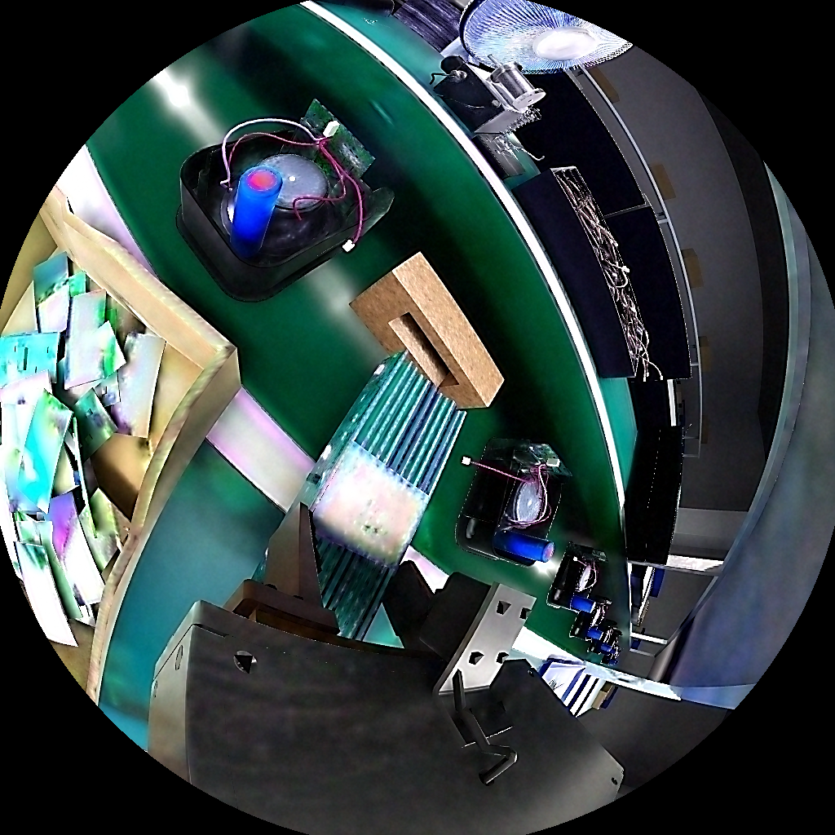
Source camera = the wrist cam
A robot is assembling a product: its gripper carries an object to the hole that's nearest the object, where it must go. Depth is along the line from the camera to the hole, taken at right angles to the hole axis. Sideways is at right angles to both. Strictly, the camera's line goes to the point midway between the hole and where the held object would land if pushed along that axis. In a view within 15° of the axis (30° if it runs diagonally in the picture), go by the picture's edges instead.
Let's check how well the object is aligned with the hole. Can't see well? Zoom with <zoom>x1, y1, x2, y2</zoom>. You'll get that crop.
<zoom>170, 200, 580, 610</zoom>
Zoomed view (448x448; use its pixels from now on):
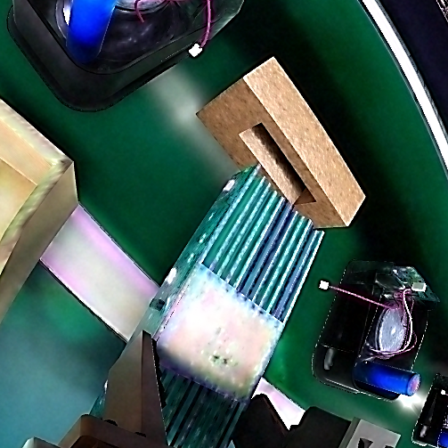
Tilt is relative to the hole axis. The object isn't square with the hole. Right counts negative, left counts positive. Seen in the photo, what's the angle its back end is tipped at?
-9.1°
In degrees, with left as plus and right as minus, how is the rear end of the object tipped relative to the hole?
-9.1°
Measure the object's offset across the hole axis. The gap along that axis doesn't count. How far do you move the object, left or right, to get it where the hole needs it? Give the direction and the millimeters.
15 mm left
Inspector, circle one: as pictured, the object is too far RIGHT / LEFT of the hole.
Right
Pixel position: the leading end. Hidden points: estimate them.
(281, 203)
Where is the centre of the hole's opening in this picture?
(278, 167)
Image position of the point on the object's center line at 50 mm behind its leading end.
(243, 275)
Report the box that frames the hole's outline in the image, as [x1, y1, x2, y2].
[238, 122, 318, 205]
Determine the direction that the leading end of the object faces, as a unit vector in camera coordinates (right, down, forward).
[0.41, -0.79, 0.45]
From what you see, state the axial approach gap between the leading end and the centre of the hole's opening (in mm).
22 mm
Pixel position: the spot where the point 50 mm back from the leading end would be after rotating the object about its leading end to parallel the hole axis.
(230, 267)
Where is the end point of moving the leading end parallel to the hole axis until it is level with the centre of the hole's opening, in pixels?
(299, 180)
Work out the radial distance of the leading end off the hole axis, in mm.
16 mm
